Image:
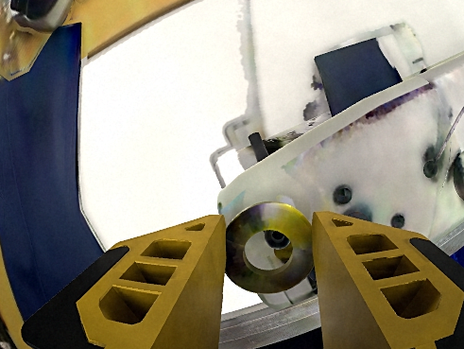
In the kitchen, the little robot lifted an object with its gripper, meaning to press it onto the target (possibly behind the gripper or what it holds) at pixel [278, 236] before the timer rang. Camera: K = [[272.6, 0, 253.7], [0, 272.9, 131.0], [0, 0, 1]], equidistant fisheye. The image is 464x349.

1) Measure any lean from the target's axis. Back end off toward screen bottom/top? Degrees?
Toward screen bottom, 5°
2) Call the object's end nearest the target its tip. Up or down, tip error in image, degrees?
Up 5°
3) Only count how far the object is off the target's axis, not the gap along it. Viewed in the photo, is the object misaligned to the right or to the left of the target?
Left
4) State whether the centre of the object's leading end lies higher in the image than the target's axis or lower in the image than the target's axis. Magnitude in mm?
1.6 mm lower
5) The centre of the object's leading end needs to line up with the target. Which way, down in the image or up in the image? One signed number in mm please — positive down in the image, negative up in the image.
-1.6
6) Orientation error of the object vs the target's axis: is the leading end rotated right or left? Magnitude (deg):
1° left
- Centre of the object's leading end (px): x=267, y=248
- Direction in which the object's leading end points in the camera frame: [0.05, 0.06, 1.00]
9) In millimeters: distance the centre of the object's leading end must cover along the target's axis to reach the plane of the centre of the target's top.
Unclear from nearly end-on: about 7 to 19 mm. A side view would help.
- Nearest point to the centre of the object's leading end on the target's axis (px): x=278, y=243
